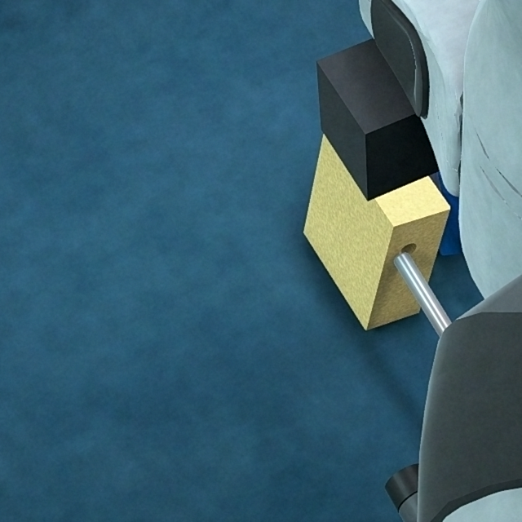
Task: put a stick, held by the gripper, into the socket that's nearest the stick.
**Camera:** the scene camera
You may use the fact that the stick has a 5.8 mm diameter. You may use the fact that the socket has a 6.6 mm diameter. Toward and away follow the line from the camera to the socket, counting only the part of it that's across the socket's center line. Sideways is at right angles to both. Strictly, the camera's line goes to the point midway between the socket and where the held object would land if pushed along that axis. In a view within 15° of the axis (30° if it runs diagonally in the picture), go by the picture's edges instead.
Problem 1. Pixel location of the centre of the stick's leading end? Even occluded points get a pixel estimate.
(400, 256)
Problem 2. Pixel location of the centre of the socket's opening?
(407, 250)
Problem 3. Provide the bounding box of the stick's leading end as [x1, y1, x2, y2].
[392, 251, 408, 262]
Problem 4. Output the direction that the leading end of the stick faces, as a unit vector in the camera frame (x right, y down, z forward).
[-0.43, -0.76, 0.50]
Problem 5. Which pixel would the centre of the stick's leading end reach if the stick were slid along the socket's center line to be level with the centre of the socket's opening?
(397, 252)
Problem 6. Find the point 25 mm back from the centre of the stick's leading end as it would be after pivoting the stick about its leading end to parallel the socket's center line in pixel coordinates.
(437, 312)
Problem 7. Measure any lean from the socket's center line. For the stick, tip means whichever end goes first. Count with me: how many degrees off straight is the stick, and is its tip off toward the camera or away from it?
2.4 degrees, toward the camera.
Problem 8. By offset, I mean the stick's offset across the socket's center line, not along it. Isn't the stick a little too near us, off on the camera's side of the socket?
Yes
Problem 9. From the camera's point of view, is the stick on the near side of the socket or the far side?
The near side.
